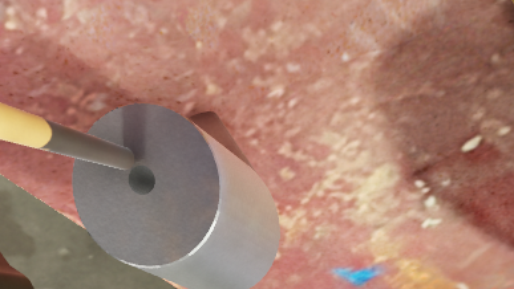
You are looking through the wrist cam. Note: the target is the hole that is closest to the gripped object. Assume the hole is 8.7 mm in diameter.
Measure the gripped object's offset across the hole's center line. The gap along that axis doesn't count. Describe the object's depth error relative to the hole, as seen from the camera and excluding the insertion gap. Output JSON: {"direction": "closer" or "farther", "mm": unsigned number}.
{"direction": "farther", "mm": 4.7}
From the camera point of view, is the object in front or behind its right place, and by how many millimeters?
Behind, 4.7 mm
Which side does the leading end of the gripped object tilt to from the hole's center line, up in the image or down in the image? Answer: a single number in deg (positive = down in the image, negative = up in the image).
-7
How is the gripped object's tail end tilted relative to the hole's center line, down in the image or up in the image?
Down
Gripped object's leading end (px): (127, 159)
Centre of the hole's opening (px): (141, 179)
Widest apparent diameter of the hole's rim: 30 px
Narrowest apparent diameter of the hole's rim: 26 px
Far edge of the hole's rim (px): (129, 172)
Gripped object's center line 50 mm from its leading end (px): (41, 132)
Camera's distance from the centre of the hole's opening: 26.4 cm
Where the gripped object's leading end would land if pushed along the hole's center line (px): (133, 163)
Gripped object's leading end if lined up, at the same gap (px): (135, 176)
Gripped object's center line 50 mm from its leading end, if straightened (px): (51, 113)
